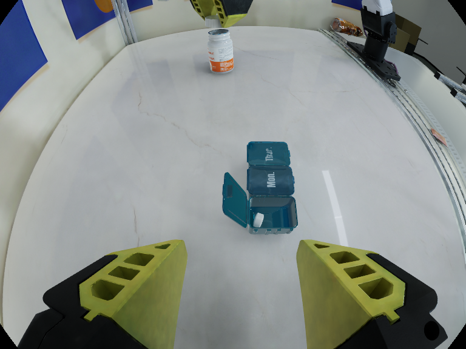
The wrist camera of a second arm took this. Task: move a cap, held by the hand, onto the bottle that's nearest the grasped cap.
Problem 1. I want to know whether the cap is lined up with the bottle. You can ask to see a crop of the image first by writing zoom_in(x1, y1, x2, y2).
zoom_in(170, 0, 270, 100)
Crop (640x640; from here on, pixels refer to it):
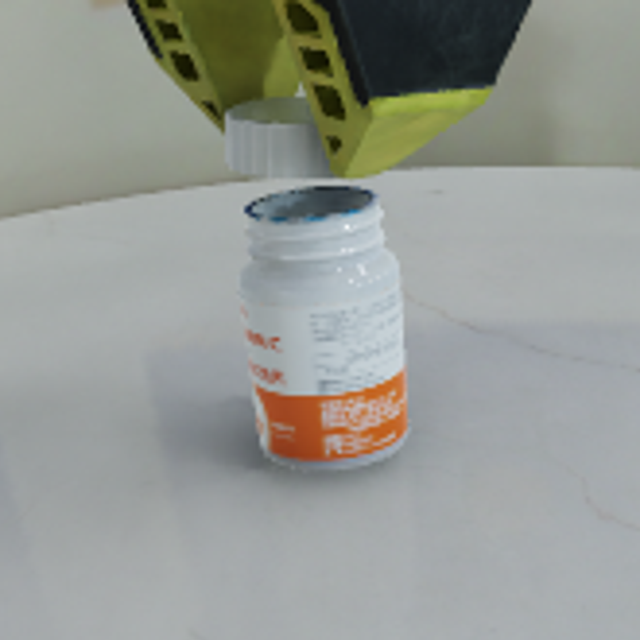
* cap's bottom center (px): (307, 161)
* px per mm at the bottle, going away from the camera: 0.9
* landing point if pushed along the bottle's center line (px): (310, 200)
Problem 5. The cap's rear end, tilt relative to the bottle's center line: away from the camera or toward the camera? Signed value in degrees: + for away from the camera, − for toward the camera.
-2
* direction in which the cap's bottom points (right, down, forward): [-0.05, 0.51, 0.86]
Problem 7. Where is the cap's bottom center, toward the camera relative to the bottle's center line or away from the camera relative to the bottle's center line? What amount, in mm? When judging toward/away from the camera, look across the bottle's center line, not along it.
Hard to tell from this view: somewhere between 3.0 mm toward and 16.0 mm away. I'd look again from closer, or from another side.
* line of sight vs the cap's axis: 76°
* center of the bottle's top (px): (311, 201)
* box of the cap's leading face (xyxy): [225, 144, 388, 180]
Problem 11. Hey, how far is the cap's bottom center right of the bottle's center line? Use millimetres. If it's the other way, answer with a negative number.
-0.1
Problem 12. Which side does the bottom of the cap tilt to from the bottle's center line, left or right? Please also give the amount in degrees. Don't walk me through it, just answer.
left, 6°
